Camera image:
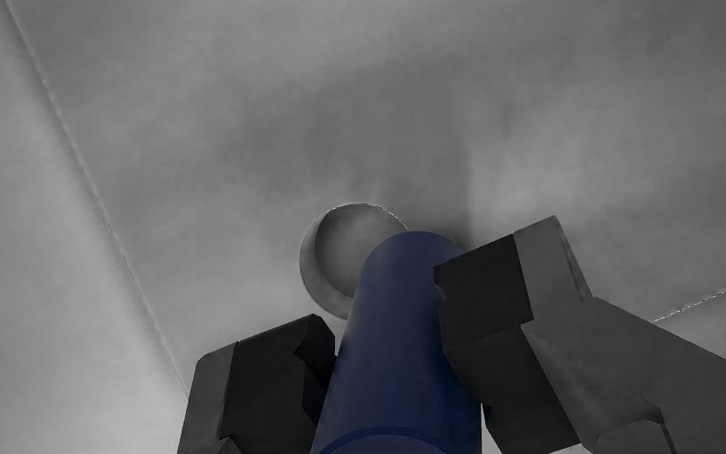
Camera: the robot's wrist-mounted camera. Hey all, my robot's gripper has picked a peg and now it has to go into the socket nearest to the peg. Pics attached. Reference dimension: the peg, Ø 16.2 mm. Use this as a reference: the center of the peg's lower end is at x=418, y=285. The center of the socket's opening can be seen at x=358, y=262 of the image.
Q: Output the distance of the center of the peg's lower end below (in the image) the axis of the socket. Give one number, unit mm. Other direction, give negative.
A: 2.2

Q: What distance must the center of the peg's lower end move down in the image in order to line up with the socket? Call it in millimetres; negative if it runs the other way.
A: -2.2
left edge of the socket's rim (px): x=299, y=261

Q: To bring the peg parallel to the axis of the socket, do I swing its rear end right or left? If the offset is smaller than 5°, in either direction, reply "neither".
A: neither

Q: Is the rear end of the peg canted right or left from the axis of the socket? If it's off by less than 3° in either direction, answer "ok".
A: ok
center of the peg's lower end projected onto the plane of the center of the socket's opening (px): x=420, y=278
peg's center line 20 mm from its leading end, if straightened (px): x=411, y=318
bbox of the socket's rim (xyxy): [300, 204, 416, 319]
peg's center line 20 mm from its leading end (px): x=410, y=354

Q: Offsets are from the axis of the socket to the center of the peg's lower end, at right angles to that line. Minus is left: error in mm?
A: 8.9 mm

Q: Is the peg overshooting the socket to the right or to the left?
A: right
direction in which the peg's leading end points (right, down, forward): [0.06, -0.29, 0.95]

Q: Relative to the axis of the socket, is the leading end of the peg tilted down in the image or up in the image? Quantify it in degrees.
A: 13° up
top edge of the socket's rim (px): x=358, y=203
